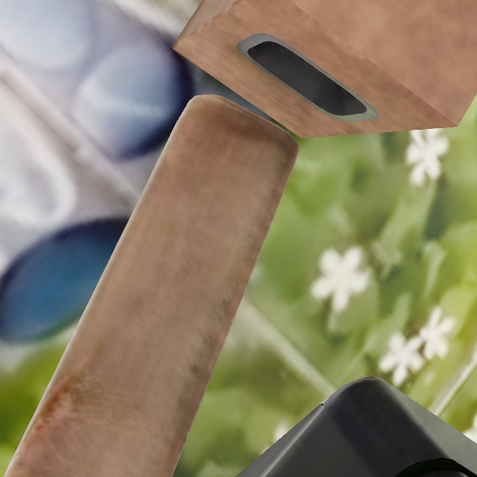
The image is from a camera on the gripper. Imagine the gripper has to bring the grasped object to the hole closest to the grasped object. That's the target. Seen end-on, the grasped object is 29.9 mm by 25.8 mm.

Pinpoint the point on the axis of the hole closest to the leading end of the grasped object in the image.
x=266, y=143
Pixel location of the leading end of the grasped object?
x=239, y=130
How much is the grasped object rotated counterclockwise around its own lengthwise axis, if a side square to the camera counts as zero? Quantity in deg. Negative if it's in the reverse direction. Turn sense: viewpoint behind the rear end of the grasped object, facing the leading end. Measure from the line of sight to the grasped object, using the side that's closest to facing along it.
-7.2
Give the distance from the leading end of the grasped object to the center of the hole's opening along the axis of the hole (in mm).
18.7
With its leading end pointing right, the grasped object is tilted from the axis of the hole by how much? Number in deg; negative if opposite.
-7.5
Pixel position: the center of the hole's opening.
x=305, y=80
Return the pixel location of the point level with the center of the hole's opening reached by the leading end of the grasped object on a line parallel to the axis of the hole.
x=278, y=68
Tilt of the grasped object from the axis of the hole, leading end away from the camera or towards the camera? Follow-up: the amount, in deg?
20.9 degrees away
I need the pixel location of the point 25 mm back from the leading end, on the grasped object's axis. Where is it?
x=203, y=212
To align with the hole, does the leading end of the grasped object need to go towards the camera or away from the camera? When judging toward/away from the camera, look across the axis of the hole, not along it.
Towards
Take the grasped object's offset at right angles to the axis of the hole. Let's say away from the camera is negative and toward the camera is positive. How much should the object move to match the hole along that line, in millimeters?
+4.3 mm
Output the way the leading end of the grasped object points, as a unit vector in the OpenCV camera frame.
[0.34, -0.81, 0.47]
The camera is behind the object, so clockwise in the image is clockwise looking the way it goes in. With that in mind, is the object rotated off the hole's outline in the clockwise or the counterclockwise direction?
It's rotated off in the counterclockwise direction.
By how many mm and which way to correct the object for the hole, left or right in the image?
7.4 mm right
